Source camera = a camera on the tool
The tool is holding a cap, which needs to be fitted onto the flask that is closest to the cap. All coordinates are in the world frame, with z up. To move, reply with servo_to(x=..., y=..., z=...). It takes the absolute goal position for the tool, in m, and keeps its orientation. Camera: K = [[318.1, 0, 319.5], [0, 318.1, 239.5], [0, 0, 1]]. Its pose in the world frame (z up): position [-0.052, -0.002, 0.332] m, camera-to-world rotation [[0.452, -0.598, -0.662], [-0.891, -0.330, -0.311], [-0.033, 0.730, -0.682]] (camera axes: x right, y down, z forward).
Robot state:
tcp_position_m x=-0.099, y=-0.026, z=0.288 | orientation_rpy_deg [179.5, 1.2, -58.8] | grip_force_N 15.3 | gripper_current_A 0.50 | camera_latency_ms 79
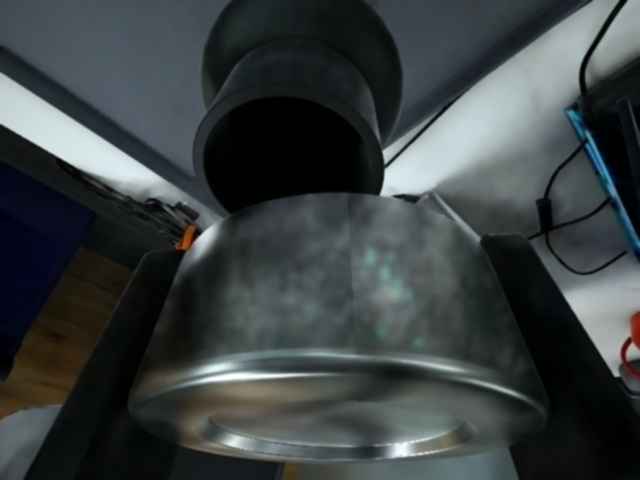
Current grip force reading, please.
15.3 N
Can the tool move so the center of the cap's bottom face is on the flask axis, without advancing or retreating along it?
servo_to(x=-0.101, y=-0.014, z=0.288)
